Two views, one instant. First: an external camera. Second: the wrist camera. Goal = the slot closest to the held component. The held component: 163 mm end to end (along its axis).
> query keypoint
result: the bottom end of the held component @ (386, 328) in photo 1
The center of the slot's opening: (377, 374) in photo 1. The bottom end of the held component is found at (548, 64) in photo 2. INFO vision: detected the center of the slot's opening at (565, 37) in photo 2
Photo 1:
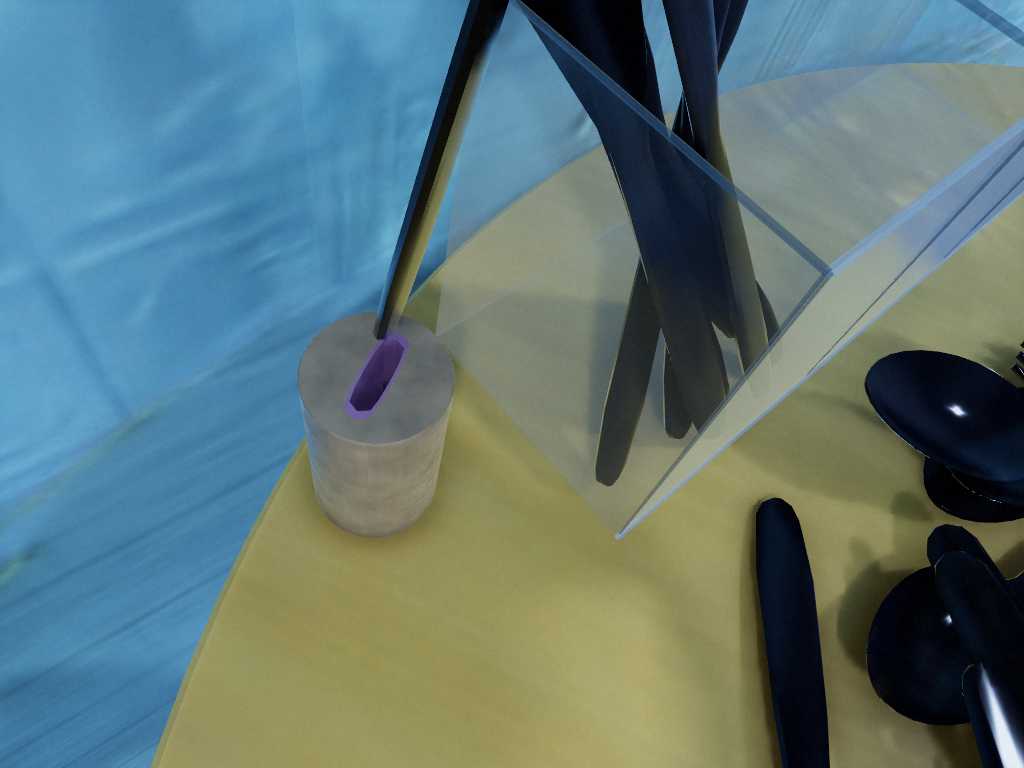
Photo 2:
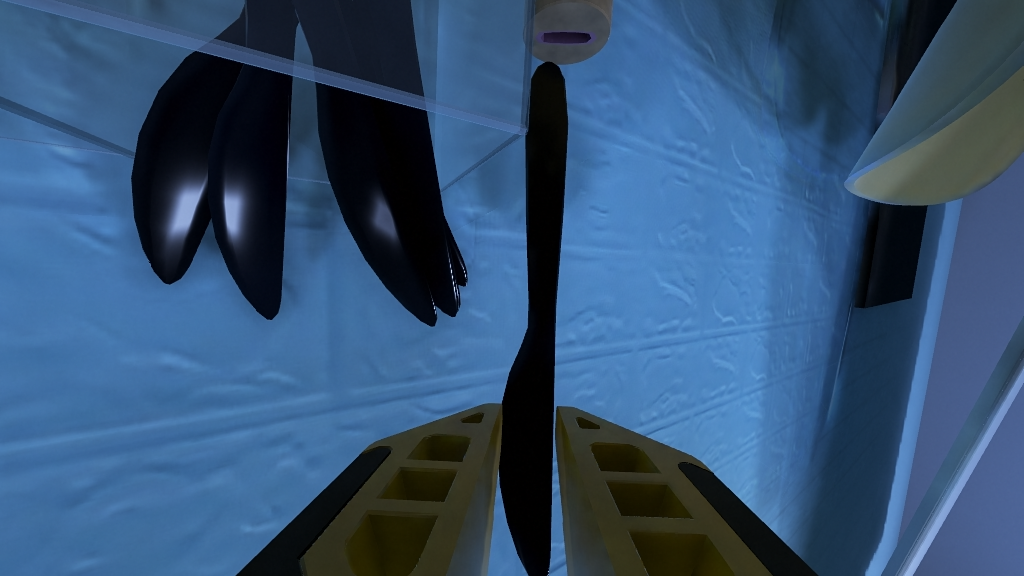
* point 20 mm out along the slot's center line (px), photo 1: (378, 310)
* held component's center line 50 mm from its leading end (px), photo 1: (453, 122)
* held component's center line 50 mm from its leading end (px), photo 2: (540, 214)
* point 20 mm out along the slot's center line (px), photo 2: (562, 103)
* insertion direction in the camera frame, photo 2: [0.04, -0.99, -0.10]
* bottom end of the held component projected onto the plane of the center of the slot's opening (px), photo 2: (549, 39)
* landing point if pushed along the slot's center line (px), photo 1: (385, 351)
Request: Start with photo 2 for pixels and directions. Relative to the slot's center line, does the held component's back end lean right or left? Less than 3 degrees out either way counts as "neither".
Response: neither
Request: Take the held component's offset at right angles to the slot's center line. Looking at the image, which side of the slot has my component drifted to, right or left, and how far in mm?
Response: Left, 5.1 mm
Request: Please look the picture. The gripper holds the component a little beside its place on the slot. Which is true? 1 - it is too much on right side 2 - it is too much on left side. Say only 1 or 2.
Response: 2
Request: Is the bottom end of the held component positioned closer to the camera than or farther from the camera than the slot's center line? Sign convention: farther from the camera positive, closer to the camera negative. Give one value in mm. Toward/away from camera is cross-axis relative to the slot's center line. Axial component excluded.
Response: 0.5
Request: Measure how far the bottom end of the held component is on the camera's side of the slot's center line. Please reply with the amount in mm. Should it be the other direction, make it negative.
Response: -0.5
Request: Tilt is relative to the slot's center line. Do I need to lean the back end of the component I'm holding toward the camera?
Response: No.
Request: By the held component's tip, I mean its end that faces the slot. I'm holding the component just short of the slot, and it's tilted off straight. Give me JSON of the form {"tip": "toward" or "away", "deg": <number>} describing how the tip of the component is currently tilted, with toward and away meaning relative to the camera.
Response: {"tip": "away", "deg": 9}
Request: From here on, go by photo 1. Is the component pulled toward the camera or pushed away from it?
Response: pushed
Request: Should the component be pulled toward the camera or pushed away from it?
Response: pulled
